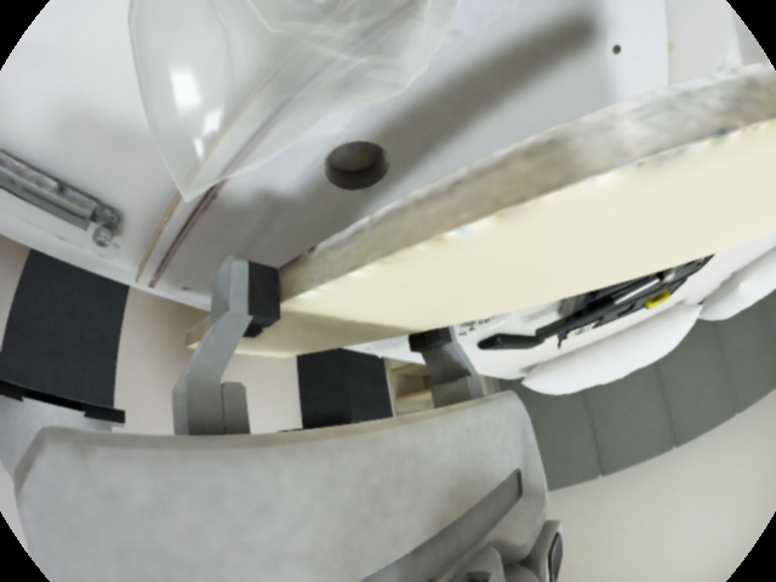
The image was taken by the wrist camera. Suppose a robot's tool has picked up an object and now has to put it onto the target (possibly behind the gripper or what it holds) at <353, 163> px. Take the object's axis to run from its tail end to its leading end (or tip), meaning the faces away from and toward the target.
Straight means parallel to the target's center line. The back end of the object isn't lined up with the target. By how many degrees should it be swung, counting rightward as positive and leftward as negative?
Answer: +6°
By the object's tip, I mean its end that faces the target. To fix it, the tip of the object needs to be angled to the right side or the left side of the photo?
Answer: It needs to be angled to the left side.
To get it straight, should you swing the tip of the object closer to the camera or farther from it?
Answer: farther
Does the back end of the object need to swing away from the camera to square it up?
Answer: No
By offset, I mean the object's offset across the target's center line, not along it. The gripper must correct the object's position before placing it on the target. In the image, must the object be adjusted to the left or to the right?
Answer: To the left
